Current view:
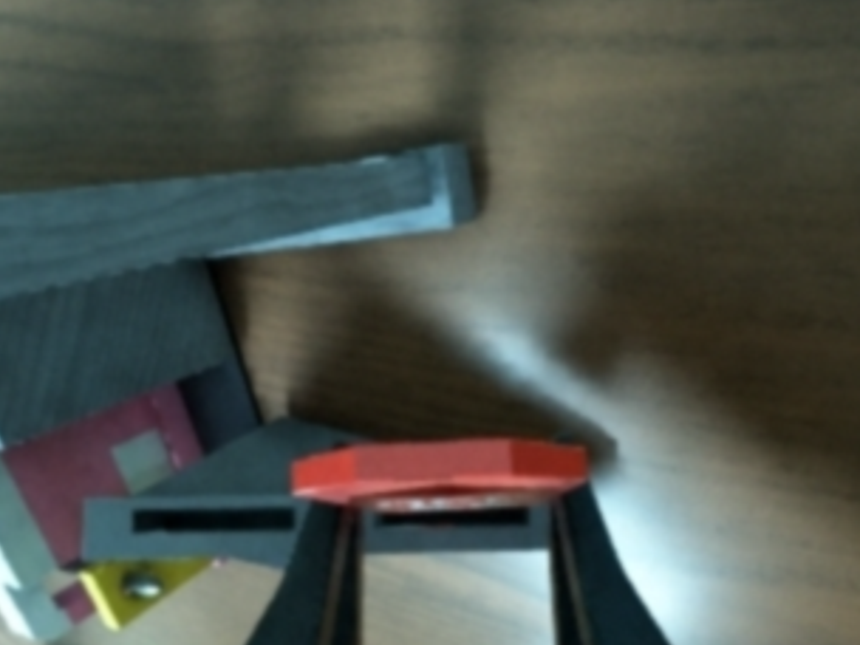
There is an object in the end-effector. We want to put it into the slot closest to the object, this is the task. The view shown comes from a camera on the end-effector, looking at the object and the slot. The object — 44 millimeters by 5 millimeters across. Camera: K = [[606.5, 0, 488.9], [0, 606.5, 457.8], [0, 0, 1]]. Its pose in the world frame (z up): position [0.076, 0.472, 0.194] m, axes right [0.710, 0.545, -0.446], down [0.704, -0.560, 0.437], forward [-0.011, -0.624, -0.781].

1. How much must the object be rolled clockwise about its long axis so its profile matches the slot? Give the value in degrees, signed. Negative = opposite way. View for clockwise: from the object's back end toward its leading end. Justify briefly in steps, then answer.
Across its leading end, its midline runs from (383, 503) to (538, 496)
Matched to the slot, that would run from (383, 501) to (538, 498)
So it's rolled about 2° counterclockwise
Answer: 2
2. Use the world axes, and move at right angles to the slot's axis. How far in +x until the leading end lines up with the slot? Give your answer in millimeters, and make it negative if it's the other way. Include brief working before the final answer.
Move right ≈ -2.7 mm, along [0.71, 0.51, -0.48]
Move down in the image ≈ 4.7 mm, along [0.70, -0.52, 0.49]
x: -2.7 × 0.71 + 4.7 × 0.7 = 1.4 mm
Answer: 1.4
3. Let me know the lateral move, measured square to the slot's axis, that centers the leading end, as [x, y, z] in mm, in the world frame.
[1.4, -3.8, 3.6]
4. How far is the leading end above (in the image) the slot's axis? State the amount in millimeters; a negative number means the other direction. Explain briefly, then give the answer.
Leading end at (461, 499), slot at (451, 515)
Gap along the axis ≈ 6.4 mm
Pushed straight in, it lands at (461, 499)
Its miss has a component of 16.0 px up in the image
Scale that way ≈ 3.41 px/mm
Offset = 16.0 / 3.41 = 4.7 mm
Answer: 4.7
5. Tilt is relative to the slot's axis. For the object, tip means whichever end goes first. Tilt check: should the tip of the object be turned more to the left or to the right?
left
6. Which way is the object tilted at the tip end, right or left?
Right
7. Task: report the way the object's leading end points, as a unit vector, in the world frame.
[0.07, -0.69, -0.72]
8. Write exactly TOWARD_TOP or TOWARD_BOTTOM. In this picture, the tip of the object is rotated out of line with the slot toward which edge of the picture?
TOWARD_BOTTOM
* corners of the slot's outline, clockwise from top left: (373, 505), (529, 502), (529, 526), (373, 529)
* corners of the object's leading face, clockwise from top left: (383, 494), (538, 487), (539, 505), (383, 512)
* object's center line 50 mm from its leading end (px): (451, 486)
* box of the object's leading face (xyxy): [383, 487, 539, 512]
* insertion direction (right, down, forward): [-0.05, 0.07, 1.00]
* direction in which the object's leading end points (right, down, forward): [-0.01, 0.12, 0.99]
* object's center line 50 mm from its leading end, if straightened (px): (462, 499)
